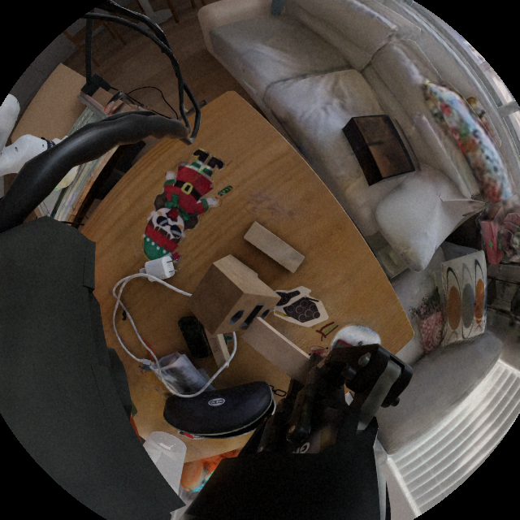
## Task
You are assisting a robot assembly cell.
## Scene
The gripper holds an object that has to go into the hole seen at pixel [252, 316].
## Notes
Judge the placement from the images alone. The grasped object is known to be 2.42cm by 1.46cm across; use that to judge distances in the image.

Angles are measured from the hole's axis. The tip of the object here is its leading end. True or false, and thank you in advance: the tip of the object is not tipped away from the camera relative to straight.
True
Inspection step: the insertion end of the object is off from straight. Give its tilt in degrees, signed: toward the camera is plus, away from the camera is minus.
7°
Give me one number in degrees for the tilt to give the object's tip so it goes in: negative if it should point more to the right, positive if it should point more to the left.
-3°
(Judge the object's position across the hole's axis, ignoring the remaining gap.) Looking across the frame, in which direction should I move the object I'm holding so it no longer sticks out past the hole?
To the right.
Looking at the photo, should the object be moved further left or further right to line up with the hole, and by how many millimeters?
Further right, 9 mm
